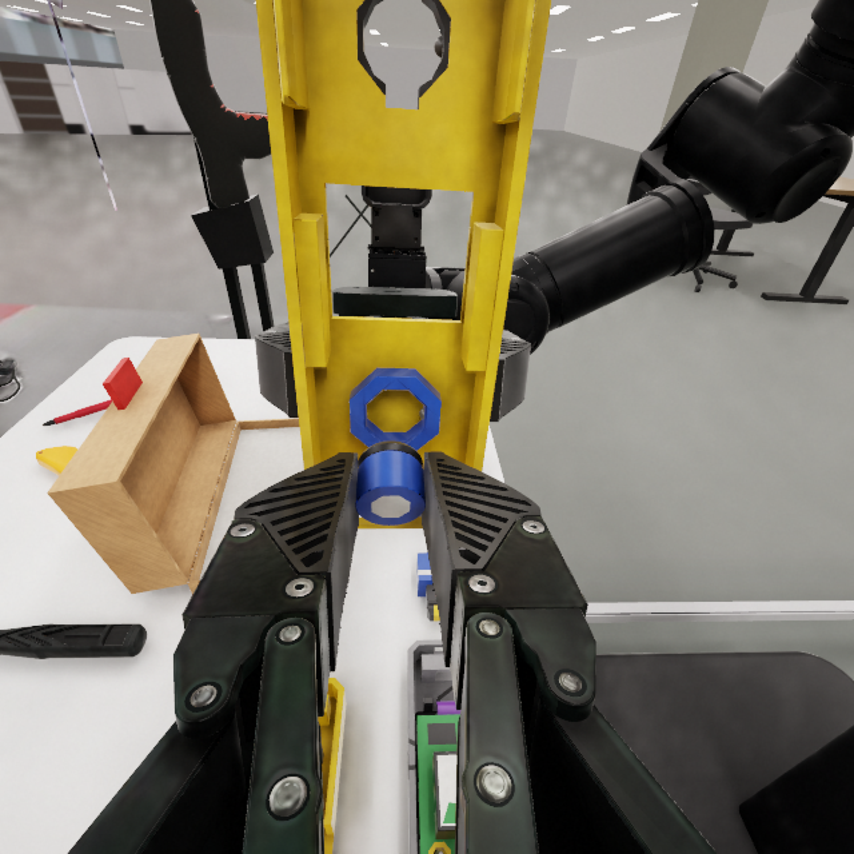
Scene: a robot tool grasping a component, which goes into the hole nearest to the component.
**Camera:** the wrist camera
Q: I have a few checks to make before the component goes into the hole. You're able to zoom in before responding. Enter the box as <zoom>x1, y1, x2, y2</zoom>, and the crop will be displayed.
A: <zoom>330, 370, 510, 550</zoom>
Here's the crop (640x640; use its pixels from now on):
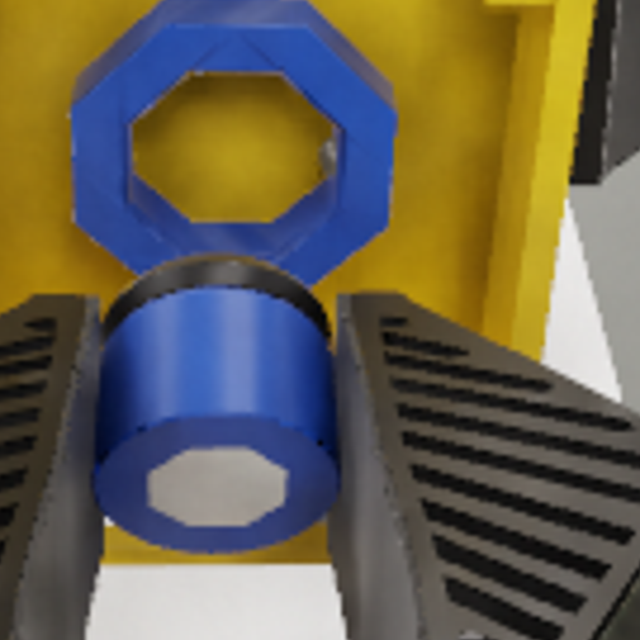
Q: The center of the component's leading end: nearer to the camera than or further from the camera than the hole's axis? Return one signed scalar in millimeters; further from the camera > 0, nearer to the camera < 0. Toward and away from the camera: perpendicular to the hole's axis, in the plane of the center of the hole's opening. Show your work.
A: Leading end at (216, 319), hole at (232, 171)
Gap along the axis ≈ 29.5 mm
Pushed straight in, it lands at (215, 166)
Its miss has a component of 4.8 px nearer to the camera
Scale that way ≈ 7.72 px/mm
Offset = 4.8 / 7.72 = 0.6 mm
So: -0.6
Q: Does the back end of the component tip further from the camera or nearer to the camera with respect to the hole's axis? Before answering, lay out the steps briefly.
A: If it were straight, the component would be seen about 35° from end-on
It's seen about 50° from end-on
Its back end leans 50 - 35 = 15° further from the camera, so its leading end points nearer to the camera
So: Further
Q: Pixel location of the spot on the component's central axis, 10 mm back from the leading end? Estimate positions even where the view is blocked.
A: (216, 402)
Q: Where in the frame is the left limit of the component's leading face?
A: (107, 321)
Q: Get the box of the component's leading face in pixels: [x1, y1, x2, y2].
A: [107, 246, 323, 385]
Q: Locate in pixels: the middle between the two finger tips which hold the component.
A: (217, 426)
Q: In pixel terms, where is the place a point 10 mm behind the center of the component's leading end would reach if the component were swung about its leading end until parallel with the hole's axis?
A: (216, 382)
